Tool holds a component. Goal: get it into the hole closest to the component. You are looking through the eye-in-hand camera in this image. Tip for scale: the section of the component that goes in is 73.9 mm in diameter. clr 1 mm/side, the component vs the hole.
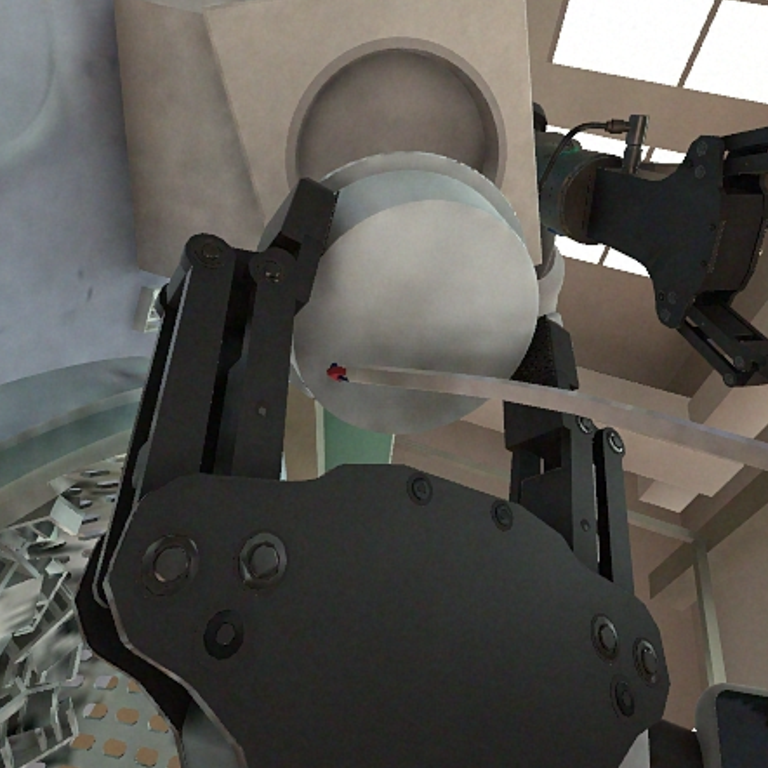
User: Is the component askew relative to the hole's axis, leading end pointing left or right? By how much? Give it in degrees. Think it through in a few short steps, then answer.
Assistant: Leading end at (400, 293)
50 mm back along its center line: (477, 402)
If it were straight, that would be at (480, 398)
The difference has a component of 2.3 px left
At about 5.28 px/mm, that's 2.3 / 5.28 = 0.4 mm
Its rear end leans asin(0.4 / 50) = 0° that way
So: 0 degrees
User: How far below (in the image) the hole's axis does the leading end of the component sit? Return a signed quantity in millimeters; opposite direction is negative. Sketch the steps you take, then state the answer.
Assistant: Leading end at (400, 293), hole at (402, 163)
Gap along the axis ≈ 58.1 mm
Pushed straight in, it lands at (355, 233)
Its miss has a component of 67.3 px down in the image
Scale that way ≈ 2.72 px/mm
Offset = 67.3 / 2.72 = 24.7 mm
So: 24.7
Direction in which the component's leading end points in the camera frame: [-0.28, -0.35, 0.89]
